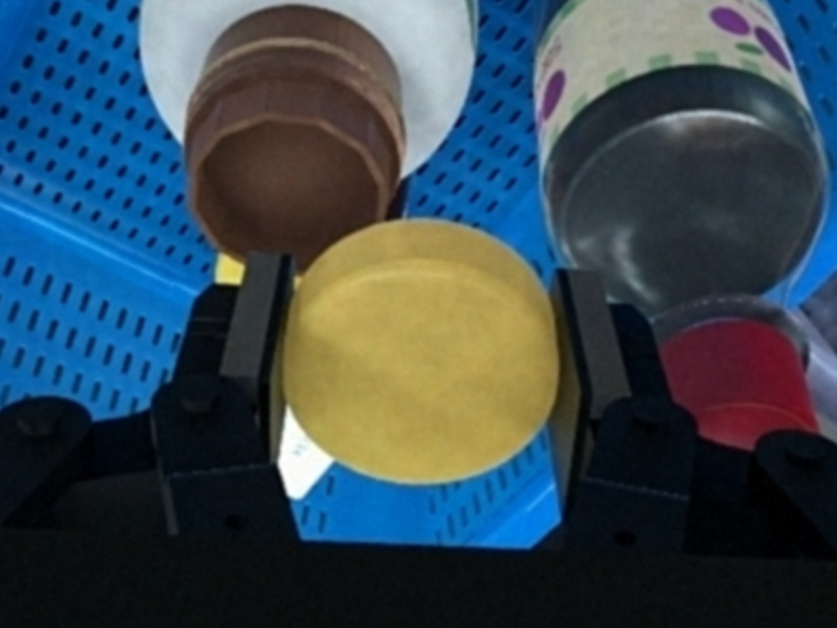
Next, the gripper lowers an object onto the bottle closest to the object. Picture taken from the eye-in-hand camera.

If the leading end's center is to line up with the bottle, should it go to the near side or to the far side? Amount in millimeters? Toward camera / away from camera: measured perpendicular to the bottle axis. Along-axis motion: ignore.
Far side, 2.6 mm

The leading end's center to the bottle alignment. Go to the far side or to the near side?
Far side

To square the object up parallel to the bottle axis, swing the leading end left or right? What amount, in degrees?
Left, 1 deg

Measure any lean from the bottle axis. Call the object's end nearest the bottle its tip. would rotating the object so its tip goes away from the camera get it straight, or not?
no

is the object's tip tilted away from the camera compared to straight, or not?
yes
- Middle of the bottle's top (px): [287, 199]
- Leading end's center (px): [421, 329]
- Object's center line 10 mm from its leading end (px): [420, 369]
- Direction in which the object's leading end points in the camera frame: [0.00, -0.60, 0.80]
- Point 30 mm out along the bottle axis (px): [271, 316]
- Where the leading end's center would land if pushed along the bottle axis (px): [423, 198]
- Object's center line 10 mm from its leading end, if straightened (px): [420, 375]
